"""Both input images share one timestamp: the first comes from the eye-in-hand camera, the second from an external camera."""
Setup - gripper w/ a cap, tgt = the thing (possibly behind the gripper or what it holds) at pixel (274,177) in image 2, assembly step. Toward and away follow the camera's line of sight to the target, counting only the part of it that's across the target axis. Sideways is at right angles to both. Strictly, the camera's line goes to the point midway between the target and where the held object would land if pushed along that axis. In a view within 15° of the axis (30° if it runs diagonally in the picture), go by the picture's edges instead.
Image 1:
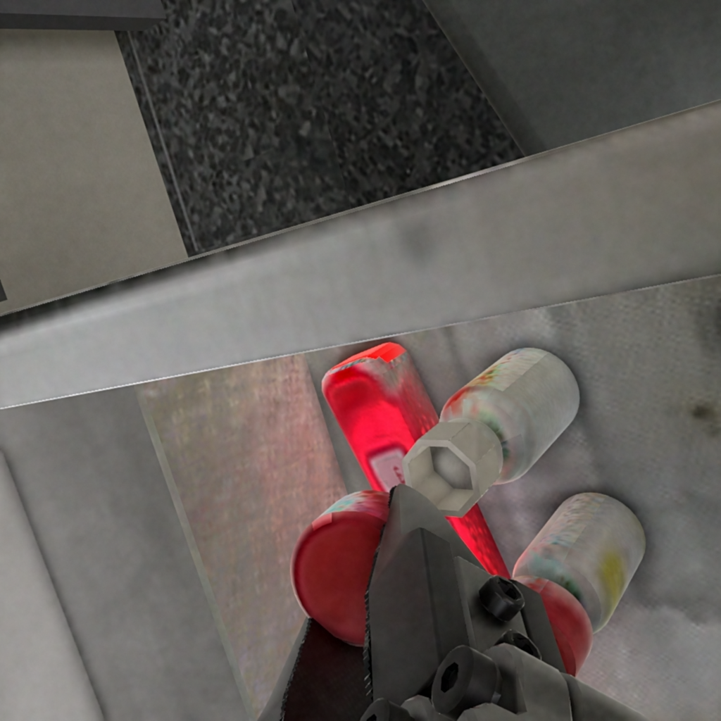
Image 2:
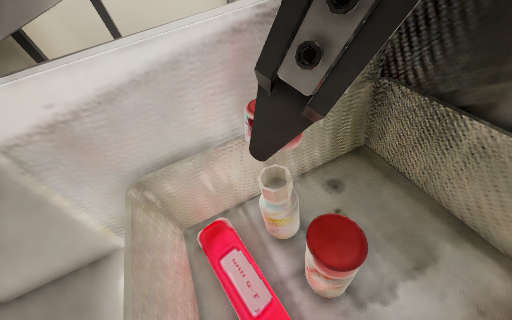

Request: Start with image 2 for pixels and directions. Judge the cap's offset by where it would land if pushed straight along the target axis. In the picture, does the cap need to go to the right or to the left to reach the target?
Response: It needs to go to the left.
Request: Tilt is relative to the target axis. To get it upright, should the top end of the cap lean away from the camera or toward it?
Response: toward
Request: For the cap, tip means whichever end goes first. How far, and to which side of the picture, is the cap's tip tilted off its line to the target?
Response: 11° to the left
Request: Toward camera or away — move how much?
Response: 0.8 mm away from the camera.
